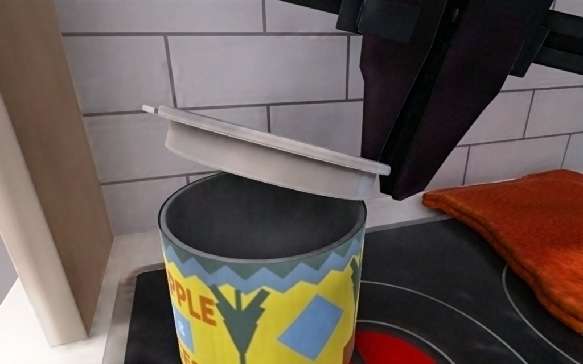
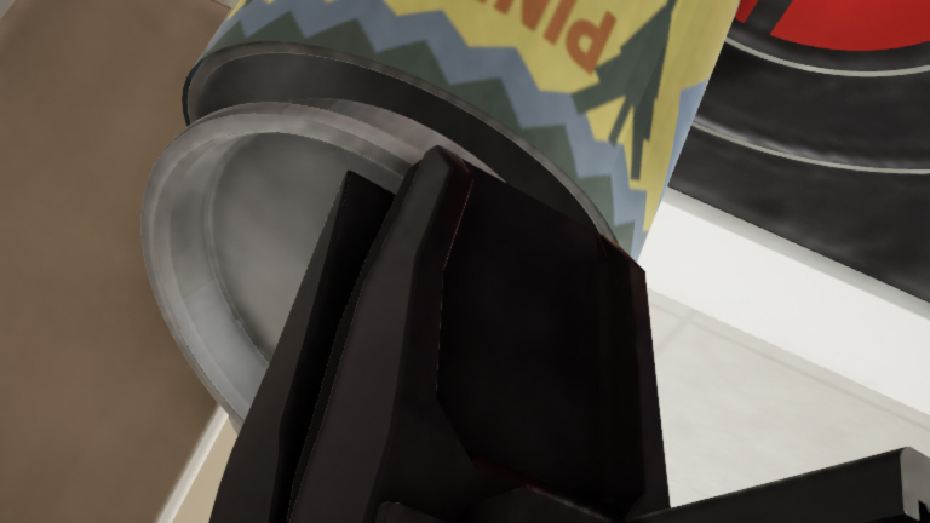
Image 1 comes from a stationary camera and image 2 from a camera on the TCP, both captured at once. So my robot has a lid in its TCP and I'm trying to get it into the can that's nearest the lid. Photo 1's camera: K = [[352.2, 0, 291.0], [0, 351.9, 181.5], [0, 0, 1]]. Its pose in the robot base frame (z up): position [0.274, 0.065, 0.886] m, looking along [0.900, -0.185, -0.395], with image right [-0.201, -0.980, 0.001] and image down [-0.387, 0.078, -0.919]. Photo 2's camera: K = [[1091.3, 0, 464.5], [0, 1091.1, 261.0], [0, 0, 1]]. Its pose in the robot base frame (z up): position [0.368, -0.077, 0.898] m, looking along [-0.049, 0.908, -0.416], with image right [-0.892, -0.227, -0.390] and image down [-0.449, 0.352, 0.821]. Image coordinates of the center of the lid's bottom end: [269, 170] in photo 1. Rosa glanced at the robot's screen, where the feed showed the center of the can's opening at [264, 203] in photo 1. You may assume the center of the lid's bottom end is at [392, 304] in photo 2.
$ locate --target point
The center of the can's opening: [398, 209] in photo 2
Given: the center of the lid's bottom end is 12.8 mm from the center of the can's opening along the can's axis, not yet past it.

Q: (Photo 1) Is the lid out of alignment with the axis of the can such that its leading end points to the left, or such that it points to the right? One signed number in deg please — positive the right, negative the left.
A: -15.9

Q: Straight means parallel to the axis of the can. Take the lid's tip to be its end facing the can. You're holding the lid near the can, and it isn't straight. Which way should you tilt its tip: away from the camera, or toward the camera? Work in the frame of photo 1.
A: away

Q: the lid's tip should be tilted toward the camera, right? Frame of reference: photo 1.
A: no

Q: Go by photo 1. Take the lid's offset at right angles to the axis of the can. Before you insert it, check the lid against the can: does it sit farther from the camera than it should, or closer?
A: Closer

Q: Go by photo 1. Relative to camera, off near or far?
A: Near

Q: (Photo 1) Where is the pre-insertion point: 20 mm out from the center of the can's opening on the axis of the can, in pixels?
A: [262, 141]

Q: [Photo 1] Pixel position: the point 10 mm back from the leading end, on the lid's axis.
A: [278, 136]

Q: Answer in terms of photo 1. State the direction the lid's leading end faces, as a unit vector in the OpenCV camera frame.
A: [-0.26, 0.96, 0.11]

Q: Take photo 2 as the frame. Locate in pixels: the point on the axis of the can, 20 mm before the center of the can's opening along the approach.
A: [331, 338]

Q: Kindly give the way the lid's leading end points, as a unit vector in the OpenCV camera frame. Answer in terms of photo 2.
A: [0.49, -0.55, 0.67]

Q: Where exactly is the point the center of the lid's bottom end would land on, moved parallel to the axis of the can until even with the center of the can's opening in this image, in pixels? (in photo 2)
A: [433, 222]

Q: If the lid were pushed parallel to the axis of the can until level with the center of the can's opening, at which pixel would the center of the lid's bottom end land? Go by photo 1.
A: [270, 210]
